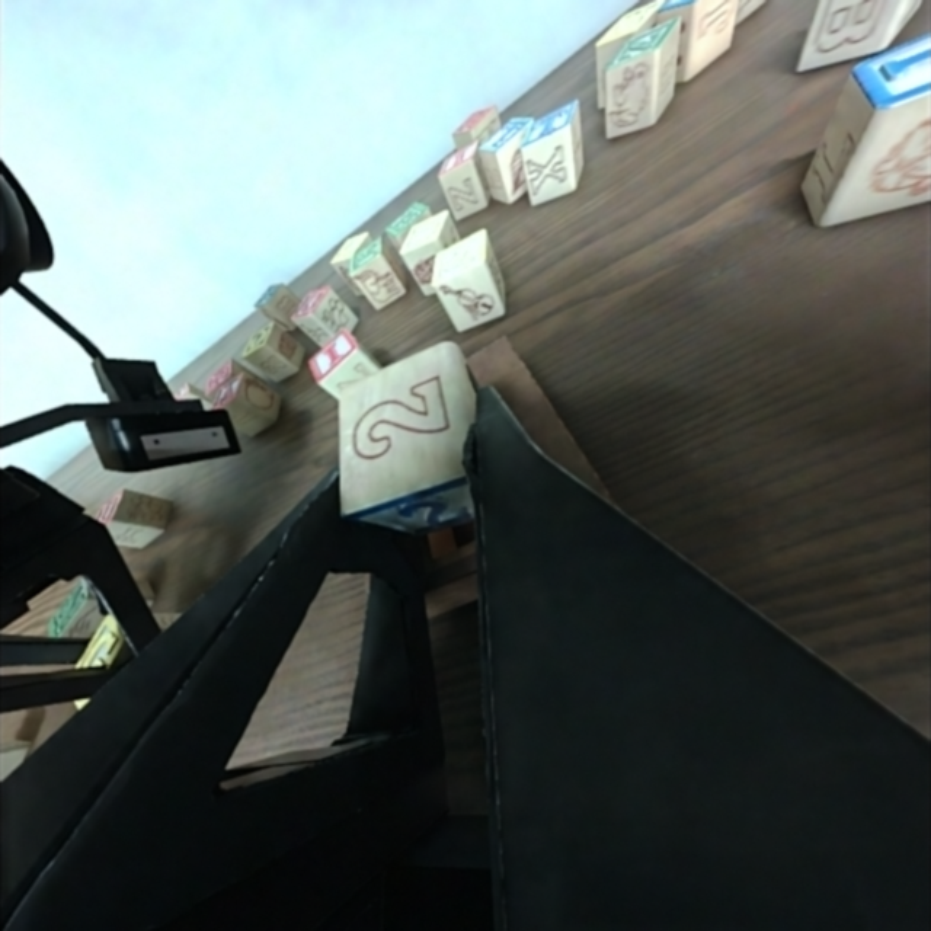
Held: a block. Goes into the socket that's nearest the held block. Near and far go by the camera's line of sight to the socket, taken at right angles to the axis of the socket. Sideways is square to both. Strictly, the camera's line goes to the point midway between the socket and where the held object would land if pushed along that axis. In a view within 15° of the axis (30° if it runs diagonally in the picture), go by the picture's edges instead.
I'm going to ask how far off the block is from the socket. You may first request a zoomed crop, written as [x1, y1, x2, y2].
[310, 300, 620, 610]
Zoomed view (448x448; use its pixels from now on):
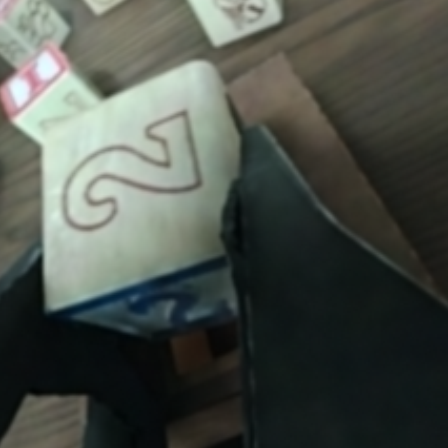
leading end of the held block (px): (208, 250)
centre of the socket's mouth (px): (228, 267)
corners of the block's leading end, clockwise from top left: (136, 208), (260, 162), (300, 302), (152, 344)
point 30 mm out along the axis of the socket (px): (137, 187)
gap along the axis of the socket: 3.1 mm
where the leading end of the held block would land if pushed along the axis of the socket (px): (215, 256)
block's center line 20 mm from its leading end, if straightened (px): (150, 199)
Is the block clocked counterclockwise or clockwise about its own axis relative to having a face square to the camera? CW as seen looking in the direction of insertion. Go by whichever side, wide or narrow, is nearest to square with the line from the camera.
clockwise
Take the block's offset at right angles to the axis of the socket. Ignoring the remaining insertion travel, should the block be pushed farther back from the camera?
No.
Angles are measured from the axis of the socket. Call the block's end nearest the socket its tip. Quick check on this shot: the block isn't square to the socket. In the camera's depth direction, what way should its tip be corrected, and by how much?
Toward the camera, 9°
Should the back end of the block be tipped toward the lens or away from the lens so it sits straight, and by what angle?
Away from the lens, 9°
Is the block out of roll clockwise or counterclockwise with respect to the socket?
clockwise
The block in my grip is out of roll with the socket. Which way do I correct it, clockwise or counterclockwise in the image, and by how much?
Counterclockwise, by 8°.
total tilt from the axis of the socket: 9 deg
